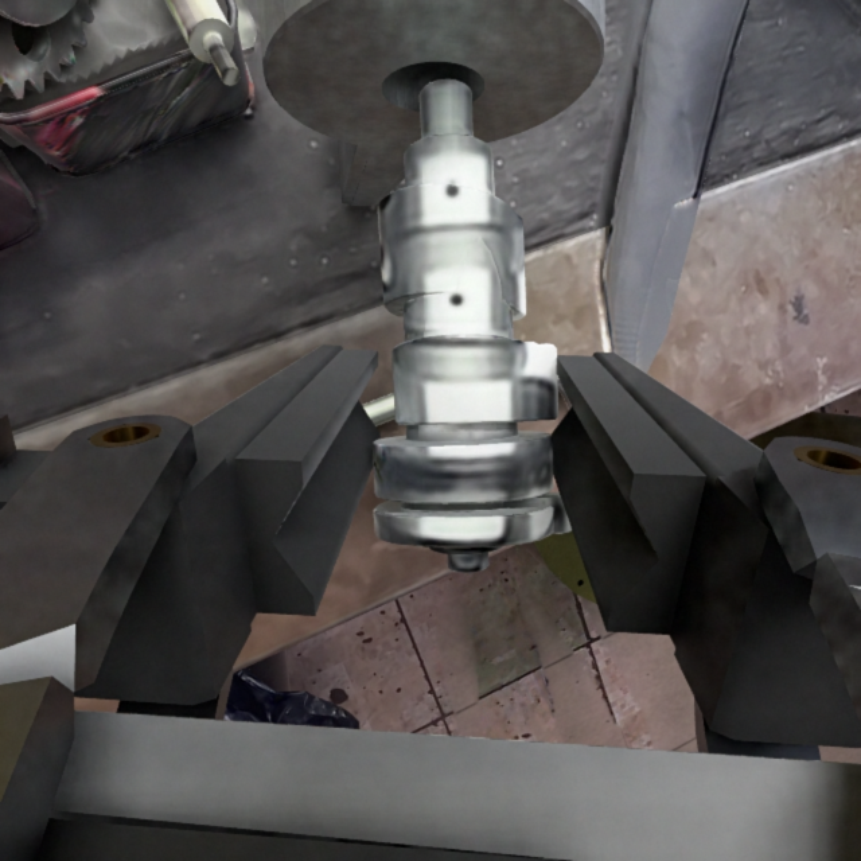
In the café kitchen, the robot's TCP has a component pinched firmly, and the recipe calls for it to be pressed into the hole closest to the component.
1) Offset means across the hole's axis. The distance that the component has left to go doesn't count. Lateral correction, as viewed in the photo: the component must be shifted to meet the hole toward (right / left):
Left
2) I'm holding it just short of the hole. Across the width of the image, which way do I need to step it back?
To the left.
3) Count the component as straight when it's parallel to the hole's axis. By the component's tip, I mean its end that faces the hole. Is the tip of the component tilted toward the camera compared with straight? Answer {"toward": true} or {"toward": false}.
{"toward": false}
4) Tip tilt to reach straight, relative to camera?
4.4° toward the camera.
